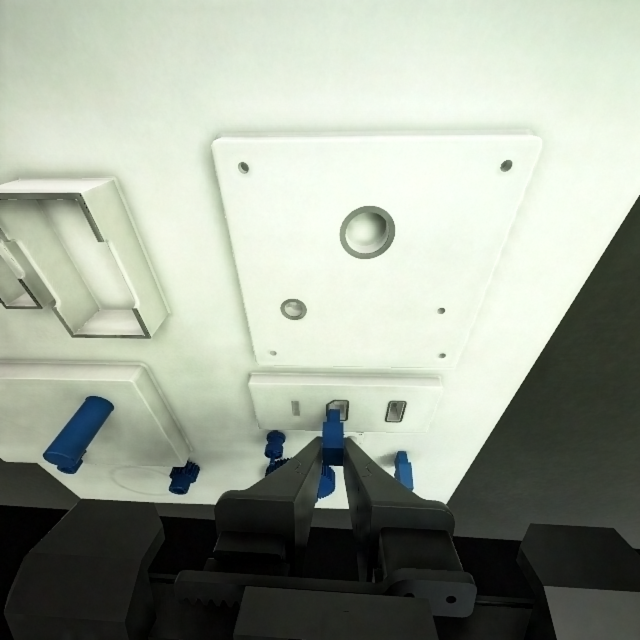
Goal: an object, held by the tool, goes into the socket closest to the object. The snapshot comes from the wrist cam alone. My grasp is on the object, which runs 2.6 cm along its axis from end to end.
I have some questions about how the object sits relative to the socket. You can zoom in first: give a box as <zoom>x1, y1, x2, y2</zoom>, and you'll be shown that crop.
<zoom>280, 380, 380, 480</zoom>
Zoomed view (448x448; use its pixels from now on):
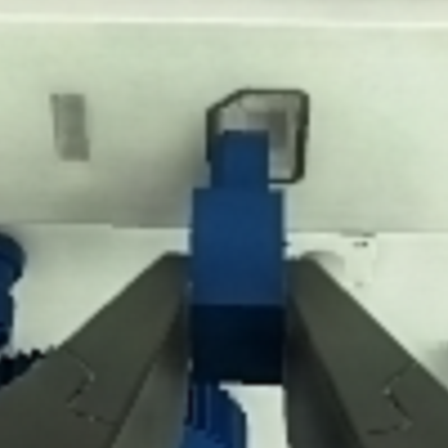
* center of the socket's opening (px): [256, 137]
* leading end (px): [240, 164]
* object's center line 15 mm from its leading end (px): [238, 263]
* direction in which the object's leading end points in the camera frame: [0.05, -0.63, 0.77]
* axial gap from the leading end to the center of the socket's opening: 3 mm
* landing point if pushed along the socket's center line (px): [240, 143]
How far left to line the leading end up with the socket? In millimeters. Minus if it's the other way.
-2
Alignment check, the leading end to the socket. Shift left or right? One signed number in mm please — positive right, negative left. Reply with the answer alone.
2
